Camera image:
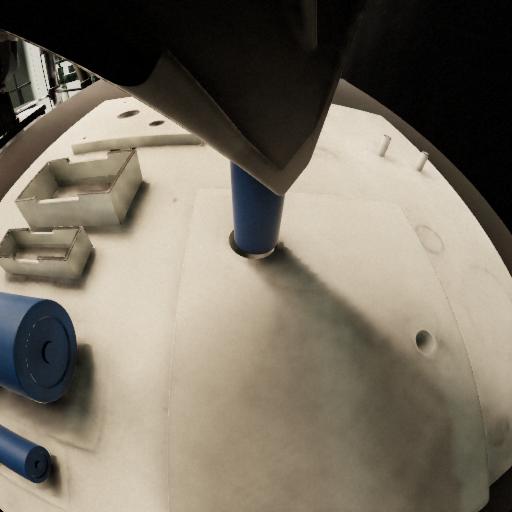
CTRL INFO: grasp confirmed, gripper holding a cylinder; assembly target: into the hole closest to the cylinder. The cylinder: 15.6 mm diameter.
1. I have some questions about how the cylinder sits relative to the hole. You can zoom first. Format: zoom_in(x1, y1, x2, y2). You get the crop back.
zoom_in(160, 160, 320, 320)
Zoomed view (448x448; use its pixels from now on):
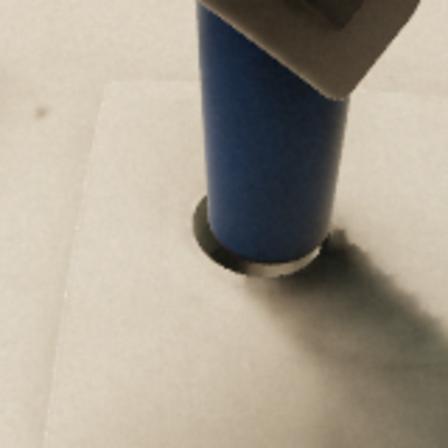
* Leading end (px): (269, 216)
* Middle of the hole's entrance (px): (259, 224)
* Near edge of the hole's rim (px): (251, 275)
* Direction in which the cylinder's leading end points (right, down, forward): [-0.03, 0.56, 0.83]
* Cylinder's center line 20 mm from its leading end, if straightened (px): (287, 90)
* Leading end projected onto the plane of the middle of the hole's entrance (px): (267, 230)
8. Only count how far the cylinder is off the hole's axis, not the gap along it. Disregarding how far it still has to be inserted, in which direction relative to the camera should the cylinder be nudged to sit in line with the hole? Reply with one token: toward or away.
away
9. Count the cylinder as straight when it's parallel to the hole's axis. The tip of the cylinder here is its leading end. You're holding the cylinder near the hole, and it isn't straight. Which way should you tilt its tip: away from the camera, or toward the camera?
toward
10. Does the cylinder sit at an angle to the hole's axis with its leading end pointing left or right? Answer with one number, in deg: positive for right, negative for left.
3
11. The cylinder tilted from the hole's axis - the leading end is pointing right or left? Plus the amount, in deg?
Right, 3°
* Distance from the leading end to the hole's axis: 1.6 mm
